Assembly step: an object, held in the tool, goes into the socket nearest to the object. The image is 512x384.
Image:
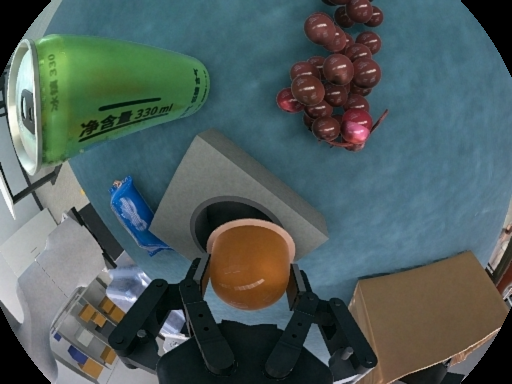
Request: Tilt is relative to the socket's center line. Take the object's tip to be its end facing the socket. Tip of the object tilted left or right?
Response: Left
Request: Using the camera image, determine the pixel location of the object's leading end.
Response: [250, 253]
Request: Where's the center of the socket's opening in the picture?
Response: [236, 239]
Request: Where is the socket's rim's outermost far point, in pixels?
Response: [228, 266]
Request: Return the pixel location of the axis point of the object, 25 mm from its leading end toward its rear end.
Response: [249, 275]
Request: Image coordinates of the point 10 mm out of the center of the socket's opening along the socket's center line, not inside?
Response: [233, 247]
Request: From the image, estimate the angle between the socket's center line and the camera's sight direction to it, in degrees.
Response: 45
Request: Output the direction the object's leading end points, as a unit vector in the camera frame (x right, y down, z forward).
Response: [0.02, -0.49, 0.87]
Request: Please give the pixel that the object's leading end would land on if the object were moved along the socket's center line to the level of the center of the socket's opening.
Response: [252, 245]
